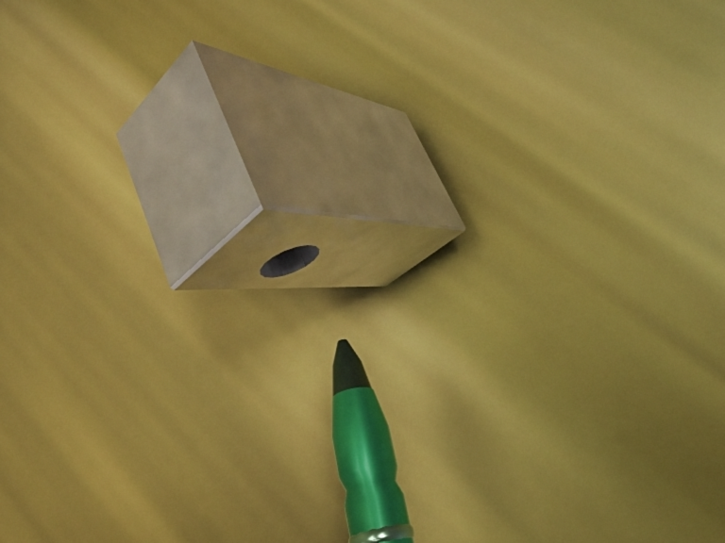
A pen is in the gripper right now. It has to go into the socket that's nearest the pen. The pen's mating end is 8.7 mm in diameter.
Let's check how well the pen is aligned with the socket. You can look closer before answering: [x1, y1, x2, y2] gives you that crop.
[110, 153, 500, 543]
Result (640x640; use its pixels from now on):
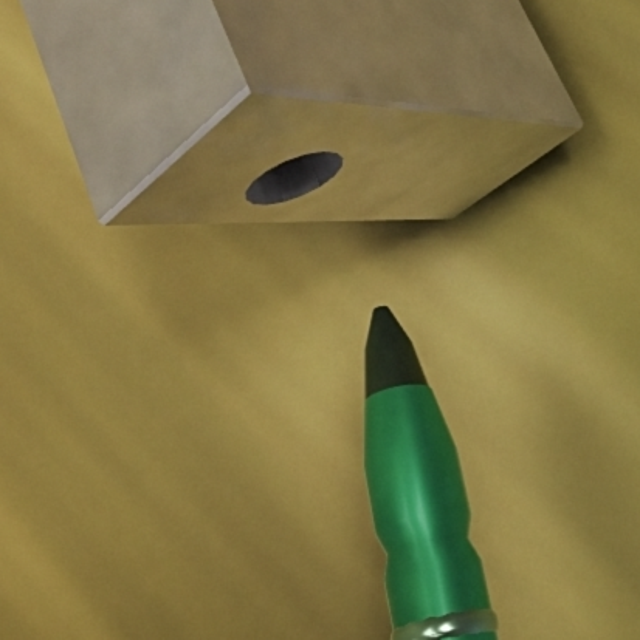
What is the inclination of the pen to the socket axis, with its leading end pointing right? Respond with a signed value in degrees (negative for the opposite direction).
11
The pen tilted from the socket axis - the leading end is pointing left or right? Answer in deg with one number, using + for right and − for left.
11
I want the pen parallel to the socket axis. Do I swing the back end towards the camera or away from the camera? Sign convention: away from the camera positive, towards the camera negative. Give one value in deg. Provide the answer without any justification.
8
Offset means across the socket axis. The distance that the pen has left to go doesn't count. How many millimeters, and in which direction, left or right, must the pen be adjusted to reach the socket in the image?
2.7 mm, left
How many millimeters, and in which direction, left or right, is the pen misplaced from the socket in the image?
2.7 mm, right
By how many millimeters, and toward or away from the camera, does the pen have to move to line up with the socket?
1.9 mm toward the camera.
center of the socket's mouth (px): [294, 179]
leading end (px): [380, 309]
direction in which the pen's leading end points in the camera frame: [-0.20, -0.87, 0.45]
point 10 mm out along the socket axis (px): [332, 267]
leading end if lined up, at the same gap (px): [352, 316]
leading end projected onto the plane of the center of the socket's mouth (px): [322, 174]
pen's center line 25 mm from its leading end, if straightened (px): [487, 555]
